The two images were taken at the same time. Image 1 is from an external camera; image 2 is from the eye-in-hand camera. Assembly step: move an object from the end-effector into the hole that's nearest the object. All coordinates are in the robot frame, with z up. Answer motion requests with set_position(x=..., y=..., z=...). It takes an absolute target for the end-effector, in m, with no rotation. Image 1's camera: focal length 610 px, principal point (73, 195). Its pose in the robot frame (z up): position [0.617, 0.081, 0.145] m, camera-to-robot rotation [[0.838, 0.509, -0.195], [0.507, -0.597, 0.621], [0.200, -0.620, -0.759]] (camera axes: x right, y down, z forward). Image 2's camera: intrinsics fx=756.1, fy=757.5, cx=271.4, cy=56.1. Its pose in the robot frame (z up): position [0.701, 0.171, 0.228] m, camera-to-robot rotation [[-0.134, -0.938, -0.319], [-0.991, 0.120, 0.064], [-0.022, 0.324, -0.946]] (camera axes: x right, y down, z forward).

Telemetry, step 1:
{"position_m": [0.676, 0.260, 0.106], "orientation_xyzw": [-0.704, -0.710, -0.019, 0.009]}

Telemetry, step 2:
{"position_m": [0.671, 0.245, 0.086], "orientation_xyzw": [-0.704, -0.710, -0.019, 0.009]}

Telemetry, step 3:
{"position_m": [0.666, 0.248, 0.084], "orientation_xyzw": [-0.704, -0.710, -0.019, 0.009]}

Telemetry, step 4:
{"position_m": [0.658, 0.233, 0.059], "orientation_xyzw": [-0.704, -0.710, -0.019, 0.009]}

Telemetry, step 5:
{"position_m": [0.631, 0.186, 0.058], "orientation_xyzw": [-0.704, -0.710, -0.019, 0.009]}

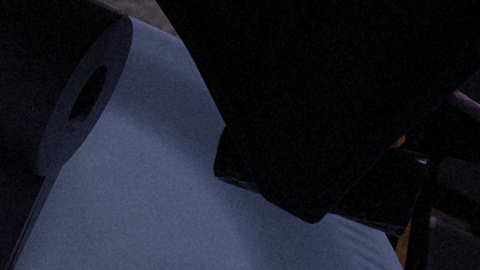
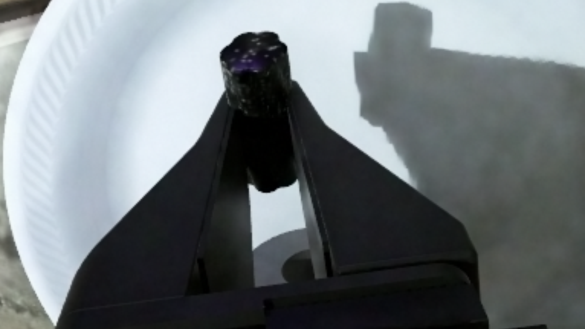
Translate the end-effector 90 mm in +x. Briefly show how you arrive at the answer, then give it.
Now at [0.631, 0.186, 0.058]
Move by [0.090, 0.000, 0.000]
x: 0.631 + 0.090 = 0.721
y: 0.186 + 0.000 = 0.186
z: 0.058 + 0.000 = 0.058
Answer: set_position(x=0.721, y=0.186, z=0.058)

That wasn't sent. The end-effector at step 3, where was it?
[0.666, 0.248, 0.084]
